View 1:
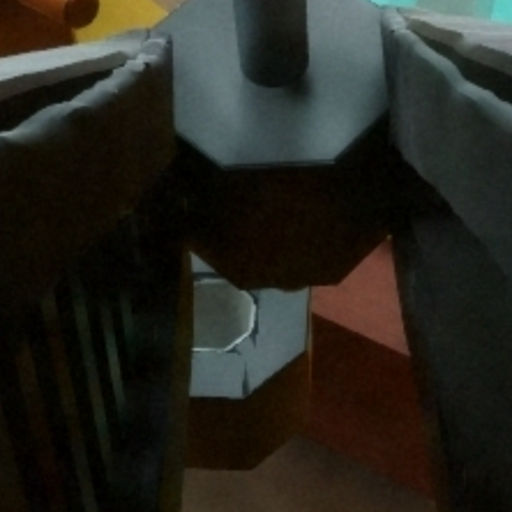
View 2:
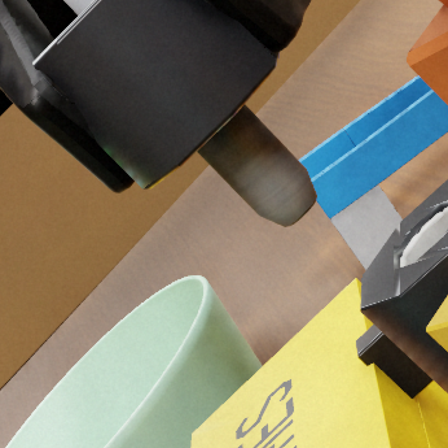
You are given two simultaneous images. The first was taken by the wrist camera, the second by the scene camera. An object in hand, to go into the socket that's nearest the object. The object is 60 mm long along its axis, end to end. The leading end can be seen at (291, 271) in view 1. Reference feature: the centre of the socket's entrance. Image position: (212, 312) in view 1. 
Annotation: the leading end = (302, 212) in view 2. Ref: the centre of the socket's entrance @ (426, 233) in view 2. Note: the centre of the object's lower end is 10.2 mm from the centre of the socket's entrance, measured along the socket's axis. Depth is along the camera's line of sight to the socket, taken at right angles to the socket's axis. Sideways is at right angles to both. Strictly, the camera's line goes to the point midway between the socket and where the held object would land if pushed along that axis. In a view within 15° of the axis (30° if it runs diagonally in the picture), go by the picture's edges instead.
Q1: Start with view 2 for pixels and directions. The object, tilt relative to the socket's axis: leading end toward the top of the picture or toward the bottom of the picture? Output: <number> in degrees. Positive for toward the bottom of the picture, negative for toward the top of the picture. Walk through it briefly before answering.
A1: Leading end at (302, 212)
20 mm back along its center line: (167, 72)
If it were straight, that would be at (163, 77)
The difference has a component of 6.4 px toward the top of the picture
At about 9.84 px/mm, that's 6.4 / 9.84 = 0.7 mm
Its back end leans asin(0.7 / 20) = 2° that way, so its leading end points toward the bottom of the picture
Answer: 2
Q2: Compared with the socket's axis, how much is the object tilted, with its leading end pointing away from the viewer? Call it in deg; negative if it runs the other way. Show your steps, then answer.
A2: Leading end at (302, 212)
20 mm back along its center line: (167, 72)
If it were straight, that would be at (163, 77)
The difference has a component of 1.7 px away from the viewer
At about 1.21 px/mm, that's 1.7 / 1.21 = 1.4 mm
Its back end leans asin(1.4 / 20) = 4° that way, so its leading end points toward the viewer
Answer: -4
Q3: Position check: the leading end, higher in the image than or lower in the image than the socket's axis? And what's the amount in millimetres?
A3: 7.6 mm lower
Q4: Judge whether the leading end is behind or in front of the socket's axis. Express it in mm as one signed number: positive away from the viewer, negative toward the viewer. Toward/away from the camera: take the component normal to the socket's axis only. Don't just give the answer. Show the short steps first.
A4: View 2: leading end at (302, 212), socket at (426, 233)
View 1: leading end at (291, 271), socket at (212, 312)
Let g be the gap along the axis, d the offset away from view 2's camera, and s the offset downward in view 2
s ≈ 7.6 mm
In view 2 it looks 10.9 mm out along the axis: 0.96 g + 0.28 d - 0.01 s = 10.9
In view 1 it looks 2.6 mm out along the axis: 0.55 g - 0.83 d + 0.05 s = 2.6
Solving: g = 10.2 mm, d = 4.1 mm
Answer: 4.1
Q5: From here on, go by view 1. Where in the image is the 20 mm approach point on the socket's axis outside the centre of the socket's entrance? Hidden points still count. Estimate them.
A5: (193, 188)
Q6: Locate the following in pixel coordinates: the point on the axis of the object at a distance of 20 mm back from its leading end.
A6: (281, 144)
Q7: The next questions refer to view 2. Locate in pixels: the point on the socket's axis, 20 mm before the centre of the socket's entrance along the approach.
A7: (292, 98)
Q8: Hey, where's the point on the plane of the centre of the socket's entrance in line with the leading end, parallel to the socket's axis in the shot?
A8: (369, 277)
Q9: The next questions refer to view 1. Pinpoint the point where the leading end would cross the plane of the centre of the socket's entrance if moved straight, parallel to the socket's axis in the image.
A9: (293, 329)
